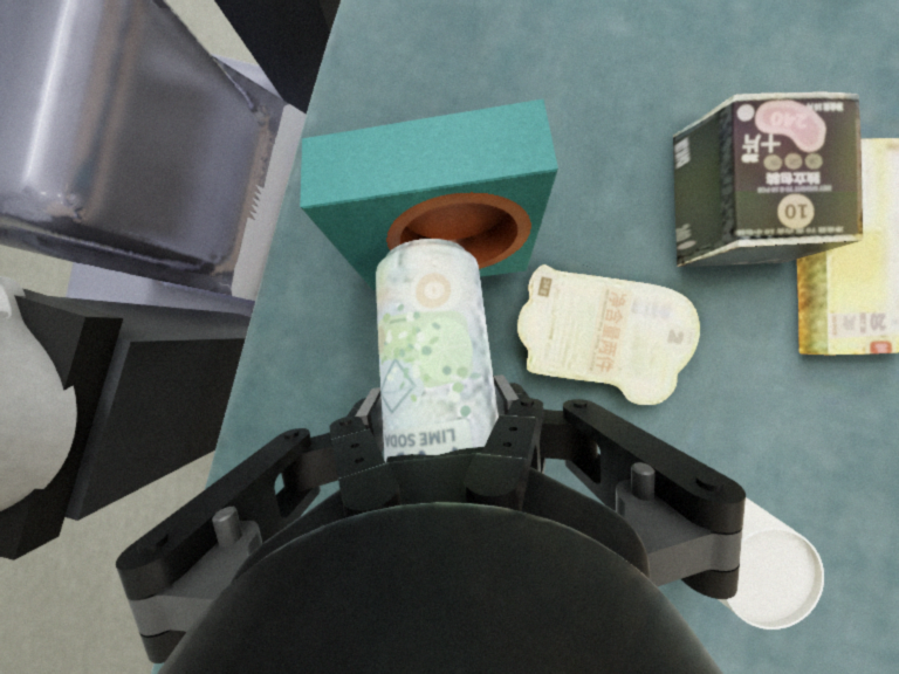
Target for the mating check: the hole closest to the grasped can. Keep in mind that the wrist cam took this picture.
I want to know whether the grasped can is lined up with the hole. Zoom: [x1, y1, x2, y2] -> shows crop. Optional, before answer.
[250, 90, 670, 510]
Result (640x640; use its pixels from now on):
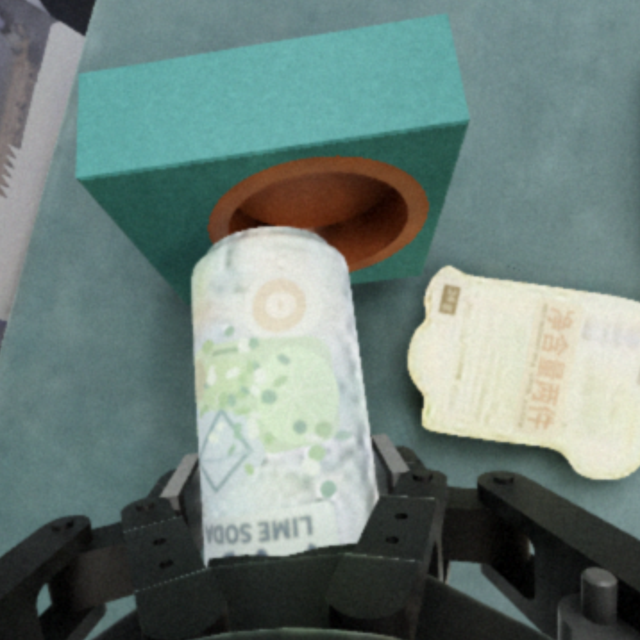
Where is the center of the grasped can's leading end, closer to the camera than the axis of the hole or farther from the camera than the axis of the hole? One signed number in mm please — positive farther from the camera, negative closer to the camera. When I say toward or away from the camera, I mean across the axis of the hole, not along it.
9.1
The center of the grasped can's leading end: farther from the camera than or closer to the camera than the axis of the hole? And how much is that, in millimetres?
9.1 mm farther
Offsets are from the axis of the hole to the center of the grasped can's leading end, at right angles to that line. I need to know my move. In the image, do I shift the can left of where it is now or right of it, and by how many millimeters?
Right of it, 18.0 mm
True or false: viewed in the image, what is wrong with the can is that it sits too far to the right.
False
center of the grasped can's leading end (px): (268, 258)
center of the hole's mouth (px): (318, 230)
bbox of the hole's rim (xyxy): [228, 171, 408, 271]
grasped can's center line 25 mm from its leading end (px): (274, 323)
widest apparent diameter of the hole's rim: 181 px
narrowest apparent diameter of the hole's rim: 97 px
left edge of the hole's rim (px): (229, 238)
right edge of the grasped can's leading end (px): (331, 251)
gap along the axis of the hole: 3.7 mm
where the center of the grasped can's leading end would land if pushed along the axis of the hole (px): (268, 248)
